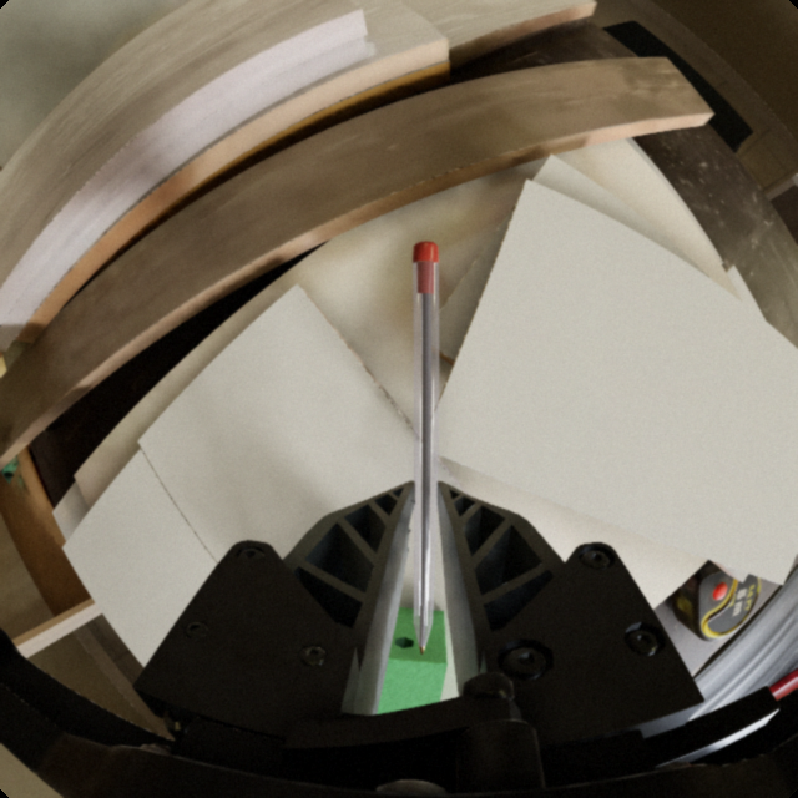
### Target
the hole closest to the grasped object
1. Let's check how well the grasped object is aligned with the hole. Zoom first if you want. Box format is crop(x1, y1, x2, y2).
crop(330, 570, 460, 700)
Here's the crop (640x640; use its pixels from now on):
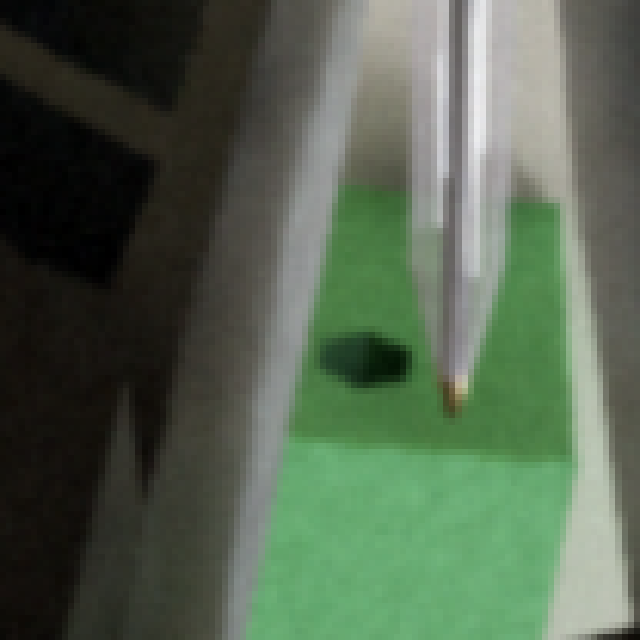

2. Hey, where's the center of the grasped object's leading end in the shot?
(452, 417)

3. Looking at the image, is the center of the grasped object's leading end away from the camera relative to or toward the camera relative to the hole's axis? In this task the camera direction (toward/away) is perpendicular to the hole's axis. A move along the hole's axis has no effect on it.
toward

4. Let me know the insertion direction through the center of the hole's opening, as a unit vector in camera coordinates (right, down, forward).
[-0.09, 1.00, -0.01]

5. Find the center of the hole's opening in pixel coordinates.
(365, 359)

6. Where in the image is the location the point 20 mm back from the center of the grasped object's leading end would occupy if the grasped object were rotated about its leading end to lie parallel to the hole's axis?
(481, 214)

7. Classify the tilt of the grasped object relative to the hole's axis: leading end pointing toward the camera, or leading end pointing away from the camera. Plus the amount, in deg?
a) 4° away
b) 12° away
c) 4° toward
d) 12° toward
b

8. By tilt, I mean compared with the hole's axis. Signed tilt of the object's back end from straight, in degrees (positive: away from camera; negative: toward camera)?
-12°

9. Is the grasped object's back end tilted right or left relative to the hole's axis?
left

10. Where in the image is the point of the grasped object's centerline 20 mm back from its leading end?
(457, 246)

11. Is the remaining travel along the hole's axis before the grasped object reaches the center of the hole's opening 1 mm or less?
yes

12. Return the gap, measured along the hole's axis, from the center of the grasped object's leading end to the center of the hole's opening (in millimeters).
1 mm

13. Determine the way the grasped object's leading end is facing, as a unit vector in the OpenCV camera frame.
[0.01, 0.98, 0.19]

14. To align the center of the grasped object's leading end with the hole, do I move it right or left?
left

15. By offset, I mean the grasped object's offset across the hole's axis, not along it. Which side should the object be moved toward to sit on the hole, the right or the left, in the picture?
left

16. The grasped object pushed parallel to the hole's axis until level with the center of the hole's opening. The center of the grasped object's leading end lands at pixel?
(451, 423)
